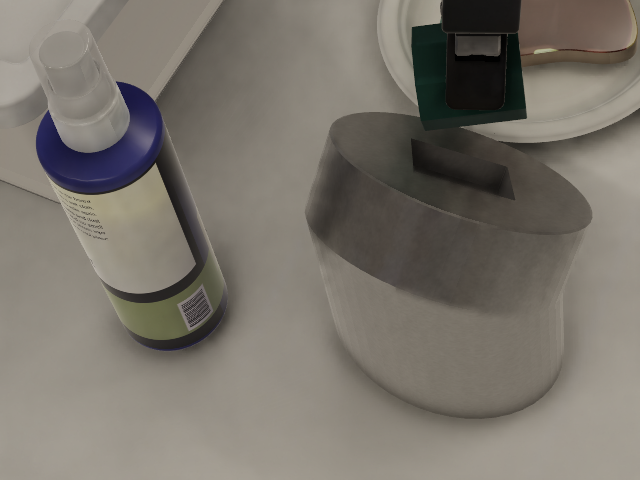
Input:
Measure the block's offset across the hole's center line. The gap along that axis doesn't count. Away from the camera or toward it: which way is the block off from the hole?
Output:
away

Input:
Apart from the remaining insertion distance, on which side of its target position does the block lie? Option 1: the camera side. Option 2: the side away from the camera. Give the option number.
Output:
2

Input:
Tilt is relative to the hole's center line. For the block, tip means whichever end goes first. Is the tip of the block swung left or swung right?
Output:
It's swung right.

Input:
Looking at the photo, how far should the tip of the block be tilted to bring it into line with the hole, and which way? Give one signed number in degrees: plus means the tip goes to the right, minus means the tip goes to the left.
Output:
-23°

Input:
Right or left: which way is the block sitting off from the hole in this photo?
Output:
left

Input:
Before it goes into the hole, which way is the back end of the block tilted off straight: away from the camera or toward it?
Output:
The back end is tilted 17° toward the camera.

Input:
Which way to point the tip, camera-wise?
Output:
Toward the camera.

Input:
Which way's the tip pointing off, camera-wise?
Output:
Away from the camera.
